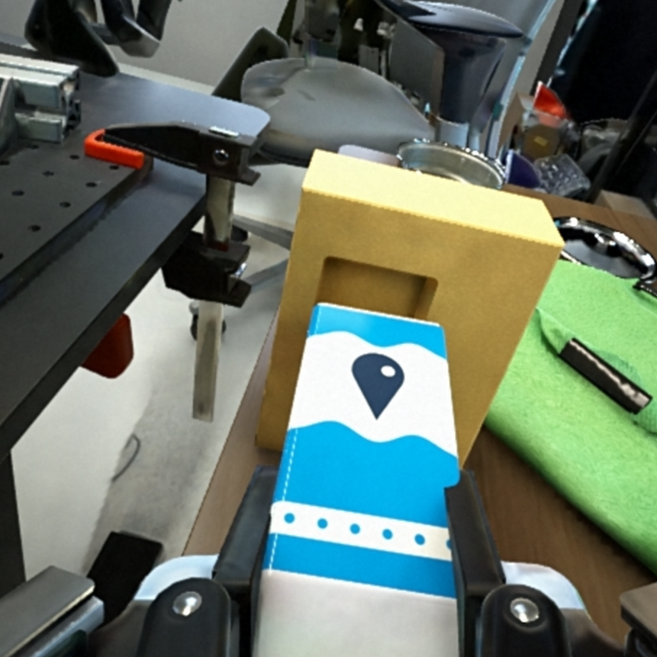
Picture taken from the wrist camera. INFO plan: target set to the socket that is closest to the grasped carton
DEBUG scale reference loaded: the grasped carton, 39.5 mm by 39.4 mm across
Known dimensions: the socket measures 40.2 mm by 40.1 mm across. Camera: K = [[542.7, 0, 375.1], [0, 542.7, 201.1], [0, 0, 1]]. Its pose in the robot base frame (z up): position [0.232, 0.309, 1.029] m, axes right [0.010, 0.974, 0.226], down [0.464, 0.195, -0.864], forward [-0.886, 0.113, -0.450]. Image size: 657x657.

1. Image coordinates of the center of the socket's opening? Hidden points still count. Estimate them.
(370, 312)
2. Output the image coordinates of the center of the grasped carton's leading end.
(368, 358)
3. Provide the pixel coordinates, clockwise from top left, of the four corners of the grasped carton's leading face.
(316, 299), (442, 321), (415, 411), (300, 392)
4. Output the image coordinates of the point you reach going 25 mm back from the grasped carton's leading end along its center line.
(364, 423)
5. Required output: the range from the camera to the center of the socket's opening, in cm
19.7 cm
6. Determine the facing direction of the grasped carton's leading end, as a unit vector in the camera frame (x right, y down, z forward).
[0.04, -0.45, 0.89]
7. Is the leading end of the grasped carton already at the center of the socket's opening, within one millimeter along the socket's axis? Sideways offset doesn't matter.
no
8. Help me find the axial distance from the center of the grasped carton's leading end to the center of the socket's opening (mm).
24.5
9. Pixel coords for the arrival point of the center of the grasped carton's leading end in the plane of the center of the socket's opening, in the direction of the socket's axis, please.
(371, 309)
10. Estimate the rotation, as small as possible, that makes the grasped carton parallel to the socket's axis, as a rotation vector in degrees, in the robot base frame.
[0, 0, 0]
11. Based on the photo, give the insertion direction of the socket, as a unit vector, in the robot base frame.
[-1.00, 0.04, 0.00]
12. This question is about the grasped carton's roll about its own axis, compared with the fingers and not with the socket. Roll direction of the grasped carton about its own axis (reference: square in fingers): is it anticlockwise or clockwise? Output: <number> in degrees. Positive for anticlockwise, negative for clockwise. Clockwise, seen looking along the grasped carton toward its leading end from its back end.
-9.8
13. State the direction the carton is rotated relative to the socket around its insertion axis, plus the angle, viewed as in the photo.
counterclockwise, 2.5°
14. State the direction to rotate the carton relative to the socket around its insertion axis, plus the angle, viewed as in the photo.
clockwise, 2.5°
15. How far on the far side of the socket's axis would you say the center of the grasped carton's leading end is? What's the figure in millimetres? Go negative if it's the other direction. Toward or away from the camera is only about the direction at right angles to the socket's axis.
-1.6
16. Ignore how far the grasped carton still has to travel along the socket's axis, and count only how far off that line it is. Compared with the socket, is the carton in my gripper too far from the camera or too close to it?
It's too close to the camera.
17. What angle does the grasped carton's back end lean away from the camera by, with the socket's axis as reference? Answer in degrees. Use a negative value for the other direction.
-0.3
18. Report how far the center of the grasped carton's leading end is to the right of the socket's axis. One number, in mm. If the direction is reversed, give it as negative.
0.4
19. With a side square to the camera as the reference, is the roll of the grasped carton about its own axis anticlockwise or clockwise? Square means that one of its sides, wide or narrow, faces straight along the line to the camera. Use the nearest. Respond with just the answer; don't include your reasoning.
clockwise
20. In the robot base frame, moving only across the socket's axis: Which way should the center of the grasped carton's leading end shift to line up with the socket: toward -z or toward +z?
-z
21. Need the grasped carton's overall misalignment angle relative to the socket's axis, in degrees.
0.3
